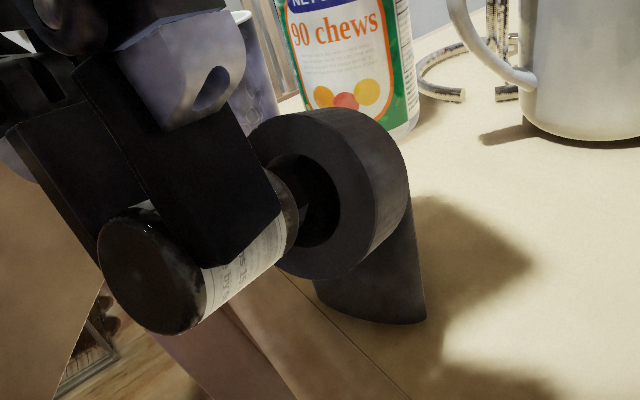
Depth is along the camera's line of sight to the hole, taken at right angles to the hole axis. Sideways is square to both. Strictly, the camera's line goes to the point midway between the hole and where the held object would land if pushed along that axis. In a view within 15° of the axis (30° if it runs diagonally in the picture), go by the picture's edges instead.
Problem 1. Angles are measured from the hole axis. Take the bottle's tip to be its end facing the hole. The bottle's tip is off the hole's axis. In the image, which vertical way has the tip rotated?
Up
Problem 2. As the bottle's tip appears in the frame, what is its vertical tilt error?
Tip tilted up
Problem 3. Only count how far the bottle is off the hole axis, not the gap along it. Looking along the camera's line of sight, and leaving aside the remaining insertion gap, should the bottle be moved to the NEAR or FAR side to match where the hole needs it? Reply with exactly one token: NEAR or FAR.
NEAR
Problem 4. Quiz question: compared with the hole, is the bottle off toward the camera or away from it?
Away from it
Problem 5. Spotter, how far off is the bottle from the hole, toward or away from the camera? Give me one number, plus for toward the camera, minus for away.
-2.2 mm
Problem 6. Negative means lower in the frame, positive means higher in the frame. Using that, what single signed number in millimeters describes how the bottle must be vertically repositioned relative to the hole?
-2.7 mm
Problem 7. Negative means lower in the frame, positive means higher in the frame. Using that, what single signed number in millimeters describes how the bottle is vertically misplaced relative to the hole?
+2.7 mm
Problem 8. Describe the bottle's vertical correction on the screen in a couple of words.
Move it down
